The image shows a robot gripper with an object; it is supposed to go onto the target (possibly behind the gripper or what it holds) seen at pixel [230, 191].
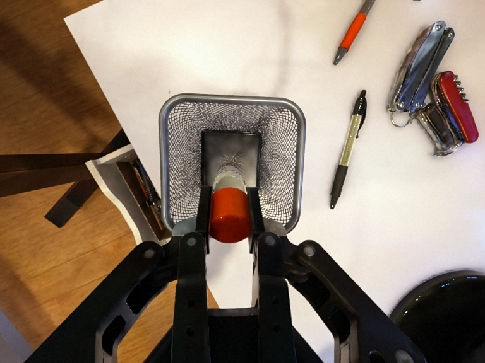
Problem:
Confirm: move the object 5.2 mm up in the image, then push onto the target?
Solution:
Not yet. Swing the object's rear end 29° up in the image, pivoting on its leading end. Then make that move, and slide it straight on.
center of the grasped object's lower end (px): (229, 202)
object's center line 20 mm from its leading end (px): (230, 224)
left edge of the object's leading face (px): (209, 202)
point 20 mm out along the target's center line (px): (230, 197)
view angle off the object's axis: 44°
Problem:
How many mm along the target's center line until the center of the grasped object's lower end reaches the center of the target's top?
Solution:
Unclear when looking along the axis: probably 0 to 15 mm. A look from the side would settle it.
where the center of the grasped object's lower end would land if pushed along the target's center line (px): (229, 198)
